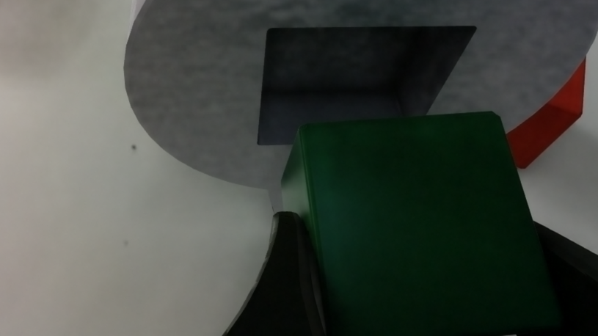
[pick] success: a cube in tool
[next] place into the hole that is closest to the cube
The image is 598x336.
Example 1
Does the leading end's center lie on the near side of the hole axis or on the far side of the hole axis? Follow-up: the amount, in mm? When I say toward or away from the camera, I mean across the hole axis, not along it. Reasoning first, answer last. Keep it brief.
Leading end at [372, 149], hole at [351, 94]
Gap along the axis ≈ 13.5 mm
Pushed straight in, it lands at [363, 112]
Its miss has a component of 19.7 px to the far side
Scale that way ≈ 1.94 px/mm
Offset = 19.7 / 1.94 = 10.2 mm
So: 10.2 mm to the far side

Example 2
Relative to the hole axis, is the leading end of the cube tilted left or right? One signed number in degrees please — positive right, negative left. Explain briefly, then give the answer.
Leading end at [372, 149]
30 mm back along its center line: [393, 256]
If it were straight, that would be at [396, 251]
The difference has a component of 4.3 px left
At about 3.99 px/mm, that's 4.3 / 3.99 = 1.1 mm
Its tail end leans asin(1.1 / 30) = 2° that way, so its leading end points right
So: 2

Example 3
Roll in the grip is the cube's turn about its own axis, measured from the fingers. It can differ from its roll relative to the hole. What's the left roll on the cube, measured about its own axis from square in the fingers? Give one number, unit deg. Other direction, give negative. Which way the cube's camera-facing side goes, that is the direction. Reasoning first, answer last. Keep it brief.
Across its leading end, its midline runs from [287, 155] to [454, 143]
Square in the fingers, that would run from [287, 155] to [454, 144]
So it's rolled about 1° left
So: 1

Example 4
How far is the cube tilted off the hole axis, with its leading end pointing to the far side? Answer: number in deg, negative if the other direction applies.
-12

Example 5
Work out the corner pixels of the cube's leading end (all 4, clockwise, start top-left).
[298, 121], [500, 108], [422, 168], [279, 179]

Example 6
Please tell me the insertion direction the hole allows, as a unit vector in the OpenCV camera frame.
[-0.06, -0.82, 0.57]

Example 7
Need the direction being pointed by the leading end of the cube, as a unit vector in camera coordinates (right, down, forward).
[-0.09, -0.92, 0.38]
